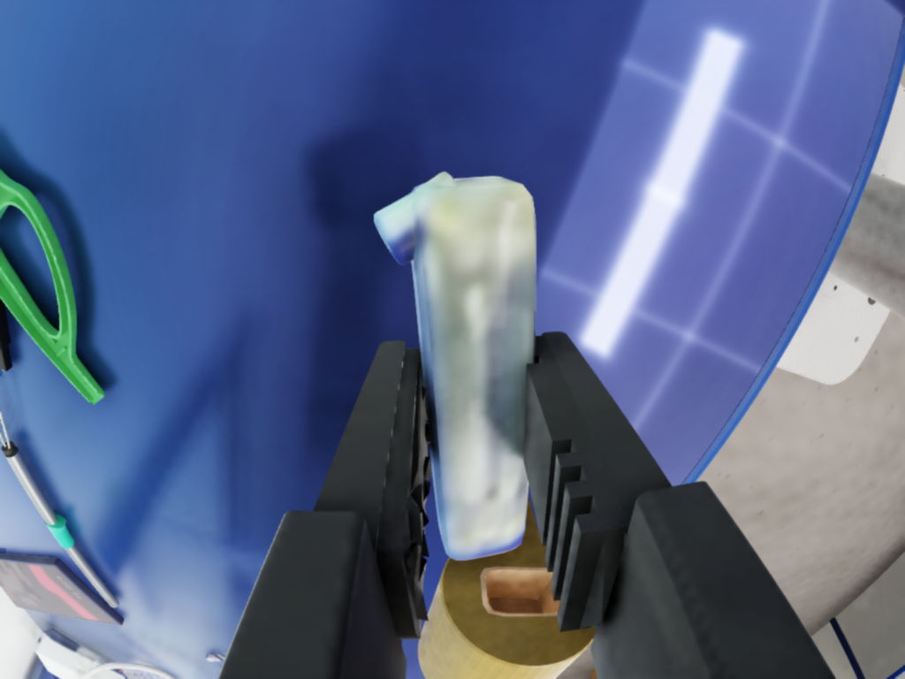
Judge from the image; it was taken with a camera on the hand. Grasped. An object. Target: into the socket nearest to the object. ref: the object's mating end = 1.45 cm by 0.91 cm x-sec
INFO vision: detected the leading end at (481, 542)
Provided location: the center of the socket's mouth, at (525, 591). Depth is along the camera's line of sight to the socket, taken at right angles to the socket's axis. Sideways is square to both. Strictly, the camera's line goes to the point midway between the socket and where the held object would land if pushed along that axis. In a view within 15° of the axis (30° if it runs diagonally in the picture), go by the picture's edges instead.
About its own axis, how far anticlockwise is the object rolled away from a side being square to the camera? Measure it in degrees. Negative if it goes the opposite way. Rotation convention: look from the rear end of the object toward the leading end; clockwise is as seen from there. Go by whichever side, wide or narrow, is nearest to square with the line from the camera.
12

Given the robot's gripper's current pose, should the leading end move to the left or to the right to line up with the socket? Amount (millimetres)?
right, 11.6 mm

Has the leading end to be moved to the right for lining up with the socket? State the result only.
yes

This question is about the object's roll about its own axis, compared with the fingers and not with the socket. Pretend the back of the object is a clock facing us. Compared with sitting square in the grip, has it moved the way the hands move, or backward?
It has moved backward, 9°.

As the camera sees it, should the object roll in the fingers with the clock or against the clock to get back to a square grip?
with the clock

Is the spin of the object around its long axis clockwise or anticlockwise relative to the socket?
anticlockwise

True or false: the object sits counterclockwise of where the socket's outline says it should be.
True.

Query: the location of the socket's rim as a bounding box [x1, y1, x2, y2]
[484, 568, 568, 613]

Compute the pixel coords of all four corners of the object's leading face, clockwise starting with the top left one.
(442, 533), (510, 520), (522, 552), (450, 567)

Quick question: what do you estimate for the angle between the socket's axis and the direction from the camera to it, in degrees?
36°

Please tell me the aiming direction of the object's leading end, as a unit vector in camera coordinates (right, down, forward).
[0.06, 0.90, 0.44]

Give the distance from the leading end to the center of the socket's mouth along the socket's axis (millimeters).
8.7 mm

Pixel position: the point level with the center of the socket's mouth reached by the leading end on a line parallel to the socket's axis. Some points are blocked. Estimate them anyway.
(471, 568)

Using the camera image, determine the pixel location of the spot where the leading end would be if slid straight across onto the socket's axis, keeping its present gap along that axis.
(540, 566)
